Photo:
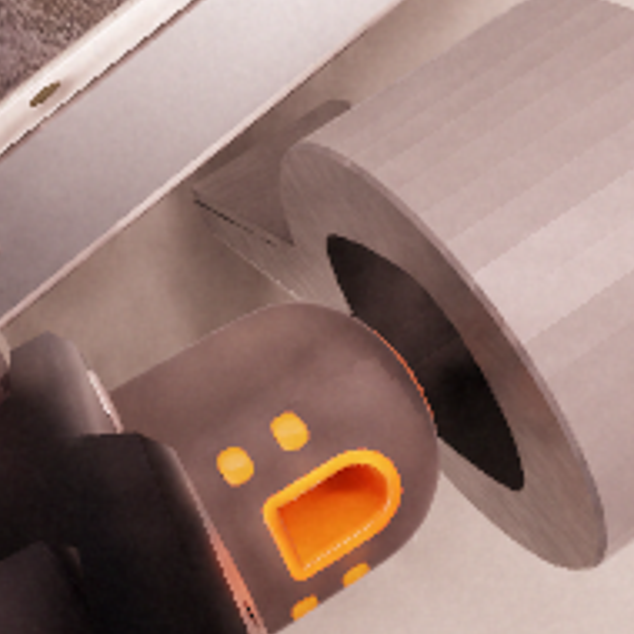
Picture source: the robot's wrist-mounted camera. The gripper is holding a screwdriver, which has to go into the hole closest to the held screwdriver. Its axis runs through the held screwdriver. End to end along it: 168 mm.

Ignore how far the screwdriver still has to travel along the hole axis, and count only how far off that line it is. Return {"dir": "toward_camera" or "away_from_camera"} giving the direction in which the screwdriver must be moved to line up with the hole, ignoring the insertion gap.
{"dir": "away_from_camera"}
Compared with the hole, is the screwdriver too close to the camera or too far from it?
Too close
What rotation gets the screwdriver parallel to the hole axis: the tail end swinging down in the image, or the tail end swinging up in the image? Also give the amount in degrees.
1° down
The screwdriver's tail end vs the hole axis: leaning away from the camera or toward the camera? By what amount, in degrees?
7° toward
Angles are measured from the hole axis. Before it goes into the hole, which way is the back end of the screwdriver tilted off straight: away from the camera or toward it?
The back end is tilted 7° toward the camera.
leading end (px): (400,376)
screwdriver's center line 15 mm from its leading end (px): (296,443)
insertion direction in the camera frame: [0.84, -0.54, 0.10]
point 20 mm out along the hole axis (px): (281,449)
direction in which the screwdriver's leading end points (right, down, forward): [0.85, -0.49, 0.21]
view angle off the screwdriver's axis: 69°
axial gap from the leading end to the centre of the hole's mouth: 4 mm
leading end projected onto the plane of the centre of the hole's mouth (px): (427,359)
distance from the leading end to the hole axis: 3 mm
